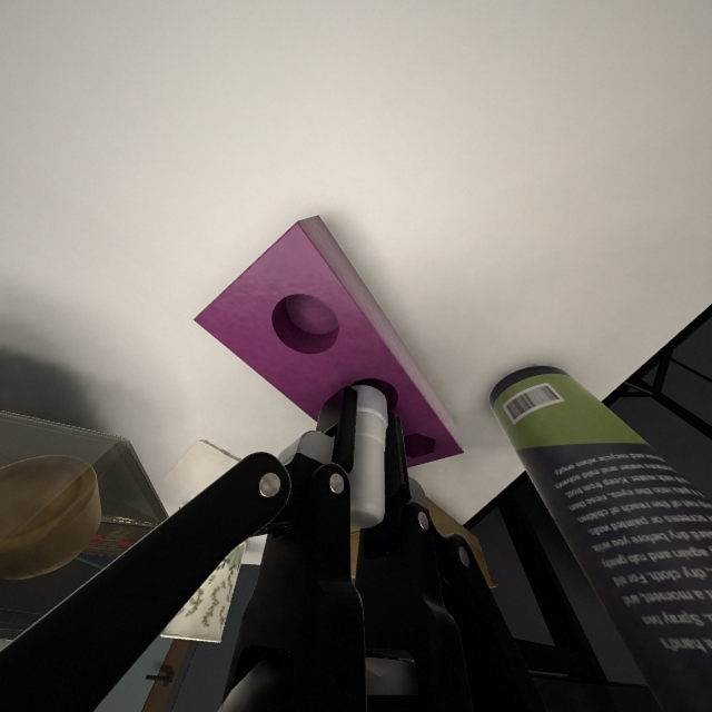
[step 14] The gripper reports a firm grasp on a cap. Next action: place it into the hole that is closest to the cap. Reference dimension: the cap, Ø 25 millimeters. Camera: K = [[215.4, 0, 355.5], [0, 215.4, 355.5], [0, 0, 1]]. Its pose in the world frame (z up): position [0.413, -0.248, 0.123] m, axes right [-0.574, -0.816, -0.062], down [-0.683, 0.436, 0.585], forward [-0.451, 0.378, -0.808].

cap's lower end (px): [362, 401]
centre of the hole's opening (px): [371, 398]
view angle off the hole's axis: 47.0 degrees
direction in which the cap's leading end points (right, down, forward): [0.07, -0.60, 0.80]
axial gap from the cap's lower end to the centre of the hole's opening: 2.5 mm
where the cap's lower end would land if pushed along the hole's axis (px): [362, 398]
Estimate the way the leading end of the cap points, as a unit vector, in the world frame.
[0.01, -0.01, -1.00]
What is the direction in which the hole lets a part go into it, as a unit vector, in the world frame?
[0.00, 0.00, -1.00]
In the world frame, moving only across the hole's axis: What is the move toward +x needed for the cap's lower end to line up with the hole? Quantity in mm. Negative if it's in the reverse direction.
-2.6
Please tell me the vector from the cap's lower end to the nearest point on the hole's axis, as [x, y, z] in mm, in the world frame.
[-2.6, -3.8, 0.0]
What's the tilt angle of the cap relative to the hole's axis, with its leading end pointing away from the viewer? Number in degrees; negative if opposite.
-0.8
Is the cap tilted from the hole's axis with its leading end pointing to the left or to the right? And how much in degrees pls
right, 0.2 degrees
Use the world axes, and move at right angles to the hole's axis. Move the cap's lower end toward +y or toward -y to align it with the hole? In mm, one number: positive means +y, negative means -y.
-3.8
